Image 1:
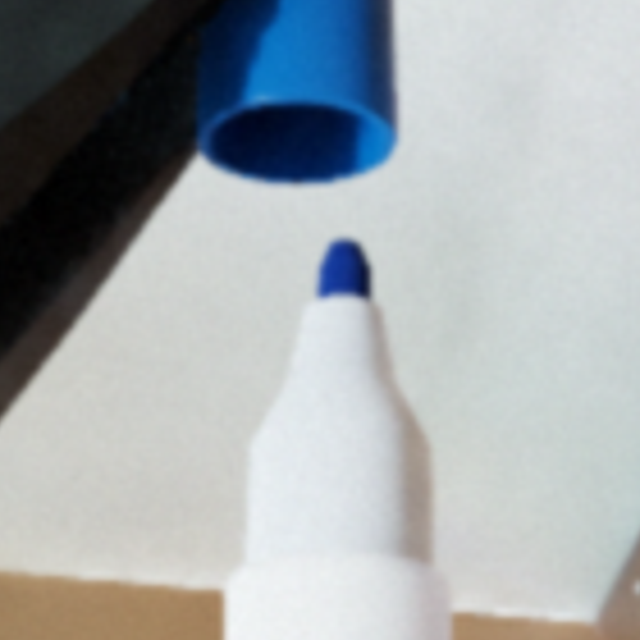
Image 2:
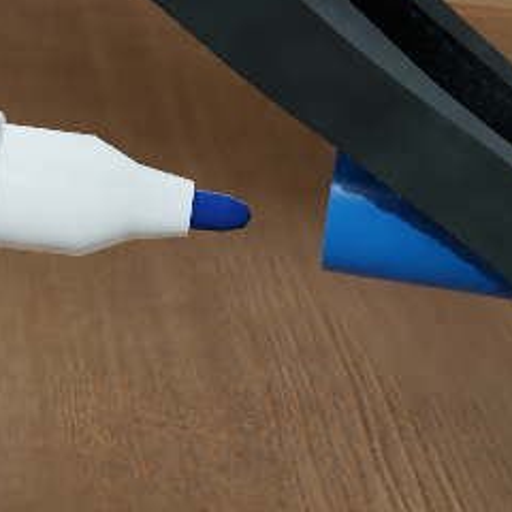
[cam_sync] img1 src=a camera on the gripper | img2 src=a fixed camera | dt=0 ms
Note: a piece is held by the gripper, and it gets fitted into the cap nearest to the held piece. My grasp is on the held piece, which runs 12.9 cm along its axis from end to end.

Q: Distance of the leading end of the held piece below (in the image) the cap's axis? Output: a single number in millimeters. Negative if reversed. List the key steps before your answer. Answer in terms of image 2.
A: Leading end at [252, 216], cap at [332, 197]
Gap along the axis ≈ 8.1 mm
Pushed straight in, it lands at [328, 228]
Its miss has a component of 31.4 px toward the bottom of the picture
Scale that way ≈ 9.59 px/mm
Offset = 31.4 / 9.59 = 3.3 mm
Answer: 3.3

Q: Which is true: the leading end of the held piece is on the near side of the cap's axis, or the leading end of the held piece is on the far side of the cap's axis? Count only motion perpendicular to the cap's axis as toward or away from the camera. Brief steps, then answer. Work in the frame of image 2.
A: Image 2: leading end at [252, 216], cap at [332, 197]
Image 1: leading end at [345, 239], cap at [297, 143]
Let g be the gap along the axis, d the offset away from image 2's camera, and s the offset downward in image 2
s ≈ 3.3 mm
In image 2 it looks 8.1 mm out along the axis: 1.0 g - 0.04 d = 8.1
In image 1 it looks 7.3 mm out along the axis: 0.89 g + 0.42 d - 0.18 s = 7.3
Solving: g = 8.2 mm, d = 1.5 mm
Answer: far side

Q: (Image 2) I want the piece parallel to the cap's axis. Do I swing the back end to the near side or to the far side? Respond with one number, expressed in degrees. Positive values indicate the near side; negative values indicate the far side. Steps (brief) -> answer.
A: Leading end at [252, 216]
20 mm back along its center line: [64, 192]
If it were straight, that would be at [68, 187]
The difference has a component of 5.3 px to the near side
At about 1.9 px/mm, that's 5.3 / 1.9 = 2.8 mm
Its back end leans asin(2.8 / 20) = 8° that way, so its leading end points to the far side
Answer: -8

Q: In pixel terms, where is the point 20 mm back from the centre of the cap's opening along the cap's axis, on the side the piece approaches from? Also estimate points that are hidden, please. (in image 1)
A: [296, 387]

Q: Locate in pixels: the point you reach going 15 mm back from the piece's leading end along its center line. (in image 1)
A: [341, 419]

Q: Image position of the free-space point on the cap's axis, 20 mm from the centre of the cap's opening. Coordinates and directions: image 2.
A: [144, 168]

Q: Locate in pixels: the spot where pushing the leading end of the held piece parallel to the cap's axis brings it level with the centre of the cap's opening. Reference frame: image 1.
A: [344, 144]

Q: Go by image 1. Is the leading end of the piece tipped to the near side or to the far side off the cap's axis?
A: far side

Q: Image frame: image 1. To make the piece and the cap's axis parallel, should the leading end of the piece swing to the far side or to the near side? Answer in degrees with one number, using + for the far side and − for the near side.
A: -8
